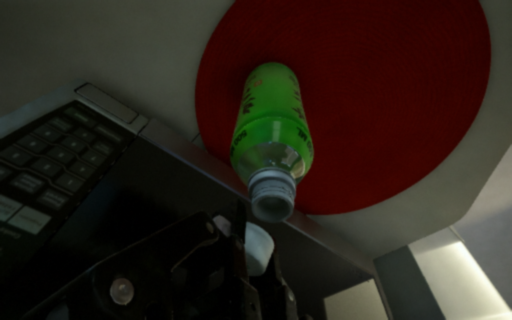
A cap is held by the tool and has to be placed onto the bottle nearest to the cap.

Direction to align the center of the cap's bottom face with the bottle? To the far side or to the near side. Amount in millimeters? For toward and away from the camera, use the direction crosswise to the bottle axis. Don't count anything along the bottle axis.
near side, 13.5 mm

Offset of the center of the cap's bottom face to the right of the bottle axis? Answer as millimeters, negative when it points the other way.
-12.0

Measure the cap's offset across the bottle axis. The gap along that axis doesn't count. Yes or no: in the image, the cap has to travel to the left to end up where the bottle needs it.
No

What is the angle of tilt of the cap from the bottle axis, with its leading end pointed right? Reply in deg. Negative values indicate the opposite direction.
19.2
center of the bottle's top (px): (272,209)
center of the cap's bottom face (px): (251,236)
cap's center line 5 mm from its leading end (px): (248,243)
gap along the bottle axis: 9.8 mm
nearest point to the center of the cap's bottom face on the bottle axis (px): (272,222)
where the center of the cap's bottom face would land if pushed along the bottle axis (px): (252,223)
